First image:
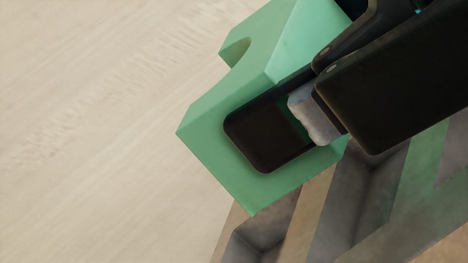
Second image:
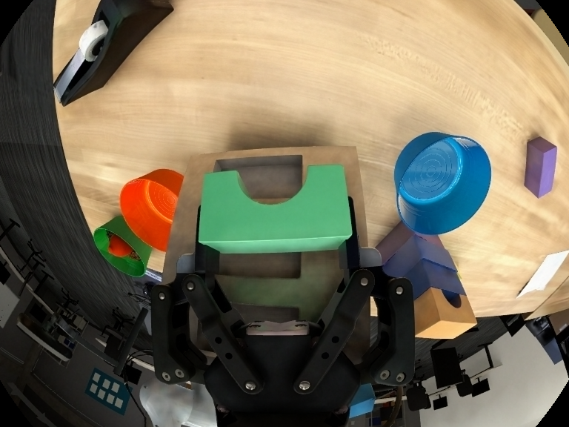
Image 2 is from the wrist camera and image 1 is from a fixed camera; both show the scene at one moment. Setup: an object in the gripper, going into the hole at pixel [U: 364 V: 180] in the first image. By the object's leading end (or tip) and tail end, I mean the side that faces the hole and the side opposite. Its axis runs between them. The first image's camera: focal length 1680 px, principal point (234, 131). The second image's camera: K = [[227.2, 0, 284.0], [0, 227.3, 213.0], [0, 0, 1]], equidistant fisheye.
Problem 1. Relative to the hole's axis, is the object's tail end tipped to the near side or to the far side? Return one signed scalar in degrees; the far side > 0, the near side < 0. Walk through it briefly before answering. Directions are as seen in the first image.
If it were straight, the object would be seen about 74° from end-on
It's seen about 74° from end-on
Its tail end leans 74 - 74 = 0°
Answer: 0
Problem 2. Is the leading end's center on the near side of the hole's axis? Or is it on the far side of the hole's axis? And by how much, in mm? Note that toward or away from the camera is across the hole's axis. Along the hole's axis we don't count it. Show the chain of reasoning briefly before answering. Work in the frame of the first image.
The first image: leading end at (319, 132), hole at (364, 180)
The second image: leading end at (278, 222), hole at (246, 248)
Let g be the gap along the axis, d the offset away from the first image's camera, and s the offset downward in the first image
s ≈ -2.1 mm
In the first image it looks 21.5 mm out along the axis: 0.95 g + 0.31 d = 21.5
In the second image it looks -25.9 mm across the axis (down is positive): -0.95 d - 0.3 s = -25.9
Solving: g = 13.5 mm, d = 27.9 mm
Answer: 27.9 mm to the far side
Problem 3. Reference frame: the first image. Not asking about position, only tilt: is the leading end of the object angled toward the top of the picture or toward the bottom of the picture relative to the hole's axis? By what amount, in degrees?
6° down
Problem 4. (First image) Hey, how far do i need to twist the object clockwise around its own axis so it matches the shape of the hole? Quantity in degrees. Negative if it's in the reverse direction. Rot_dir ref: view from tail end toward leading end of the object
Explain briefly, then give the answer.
Across its leading end, its midline runs from (276, 160) to (364, 102)
Matched to the hole, that would run from (277, 158) to (363, 104)
So it's rolled about 4° counterclockwise
Answer: 4
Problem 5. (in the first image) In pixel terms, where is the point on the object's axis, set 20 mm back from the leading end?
(280, 88)
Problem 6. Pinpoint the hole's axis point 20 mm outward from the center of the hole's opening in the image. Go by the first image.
(318, 139)
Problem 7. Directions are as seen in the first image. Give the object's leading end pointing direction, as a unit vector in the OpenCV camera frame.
[0.65, 0.72, 0.24]
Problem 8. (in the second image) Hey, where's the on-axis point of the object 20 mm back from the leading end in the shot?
(275, 213)
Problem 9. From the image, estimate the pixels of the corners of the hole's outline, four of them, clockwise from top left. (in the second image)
(202, 221), (301, 220), (300, 279), (194, 272)
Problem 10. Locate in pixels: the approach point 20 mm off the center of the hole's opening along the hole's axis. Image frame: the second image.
(236, 239)
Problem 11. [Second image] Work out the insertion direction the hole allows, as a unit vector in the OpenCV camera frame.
[0.13, 0.40, 0.91]
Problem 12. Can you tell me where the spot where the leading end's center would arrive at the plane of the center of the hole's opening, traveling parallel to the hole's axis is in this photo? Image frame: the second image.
(281, 230)
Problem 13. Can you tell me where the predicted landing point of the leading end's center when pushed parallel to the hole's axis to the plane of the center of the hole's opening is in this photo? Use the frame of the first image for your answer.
(349, 158)
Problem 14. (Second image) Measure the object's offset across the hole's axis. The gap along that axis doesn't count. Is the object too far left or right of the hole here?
right
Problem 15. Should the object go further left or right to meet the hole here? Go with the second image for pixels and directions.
left
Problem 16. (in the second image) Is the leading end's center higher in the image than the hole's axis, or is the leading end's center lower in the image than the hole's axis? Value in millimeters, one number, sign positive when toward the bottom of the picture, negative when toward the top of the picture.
-12.3
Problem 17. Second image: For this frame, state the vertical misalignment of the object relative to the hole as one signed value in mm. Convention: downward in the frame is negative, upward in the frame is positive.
+12.3 mm
